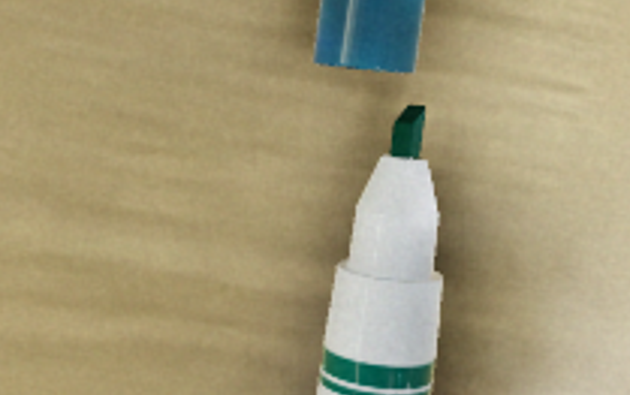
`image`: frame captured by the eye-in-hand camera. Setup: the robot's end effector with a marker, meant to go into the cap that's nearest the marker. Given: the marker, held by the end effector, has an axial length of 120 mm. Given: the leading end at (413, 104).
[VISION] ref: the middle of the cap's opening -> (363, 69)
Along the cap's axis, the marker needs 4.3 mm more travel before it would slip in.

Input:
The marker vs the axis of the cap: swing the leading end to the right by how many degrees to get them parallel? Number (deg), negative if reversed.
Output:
1
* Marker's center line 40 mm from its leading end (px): (379, 367)
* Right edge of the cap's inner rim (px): (409, 73)
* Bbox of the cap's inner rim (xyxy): [318, 64, 409, 73]
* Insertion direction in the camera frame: [0.10, -0.97, -0.23]
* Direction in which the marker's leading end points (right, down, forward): [0.09, -0.97, -0.25]
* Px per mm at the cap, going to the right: 7.0
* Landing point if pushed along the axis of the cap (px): (418, 74)
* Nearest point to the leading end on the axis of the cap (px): (359, 99)
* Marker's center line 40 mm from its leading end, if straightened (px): (376, 368)
